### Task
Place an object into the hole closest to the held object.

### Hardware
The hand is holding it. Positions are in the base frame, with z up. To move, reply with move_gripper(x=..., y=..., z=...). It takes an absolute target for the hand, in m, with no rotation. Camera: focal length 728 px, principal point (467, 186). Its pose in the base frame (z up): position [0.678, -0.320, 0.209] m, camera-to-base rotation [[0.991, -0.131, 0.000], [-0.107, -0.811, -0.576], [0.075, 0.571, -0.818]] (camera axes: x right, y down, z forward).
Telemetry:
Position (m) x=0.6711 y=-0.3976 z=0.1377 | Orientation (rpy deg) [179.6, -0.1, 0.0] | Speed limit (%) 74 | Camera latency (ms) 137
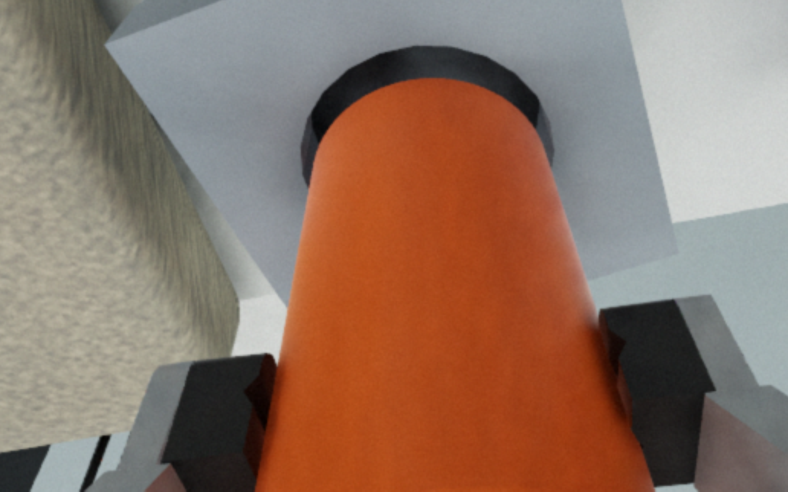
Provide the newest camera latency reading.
137 ms

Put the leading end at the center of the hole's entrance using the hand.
move_gripper(x=0.6711, y=-0.3948, z=0.1341)
